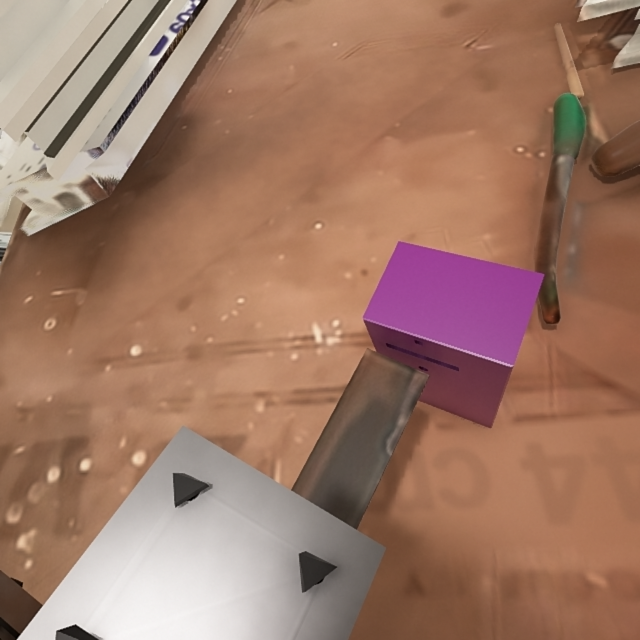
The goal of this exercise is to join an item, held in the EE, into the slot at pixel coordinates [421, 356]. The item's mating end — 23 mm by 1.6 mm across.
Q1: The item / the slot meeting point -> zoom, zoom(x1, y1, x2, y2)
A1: zoom(260, 300, 490, 530)
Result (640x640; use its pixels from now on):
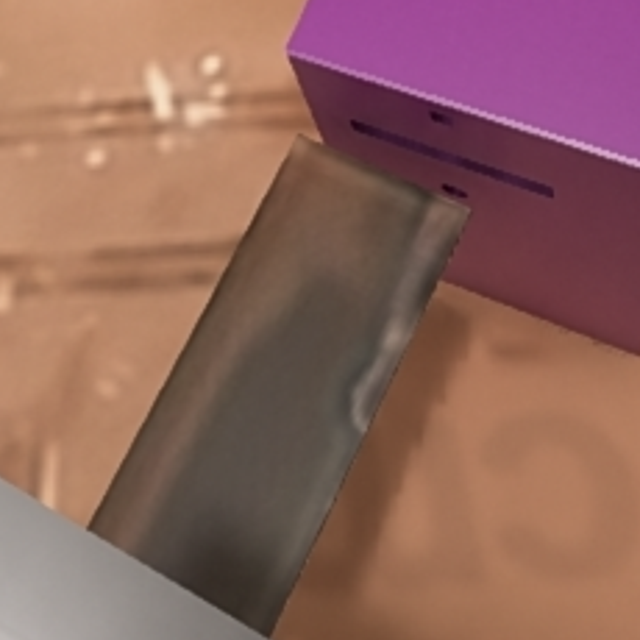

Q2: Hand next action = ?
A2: Tilt the item's back end 3 degrees right, pivoting on its leading end. Turn it 4 degrees counterclockwise, as seen from its back end. Shift the item 6 mm right and 3 mm towards the camera. Then push it straight in.
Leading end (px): [382, 171]
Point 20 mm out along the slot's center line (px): [385, 311]
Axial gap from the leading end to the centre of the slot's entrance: 4 mm
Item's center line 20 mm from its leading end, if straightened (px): [317, 322]
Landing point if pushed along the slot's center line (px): [395, 143]
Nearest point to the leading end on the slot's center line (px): [436, 186]
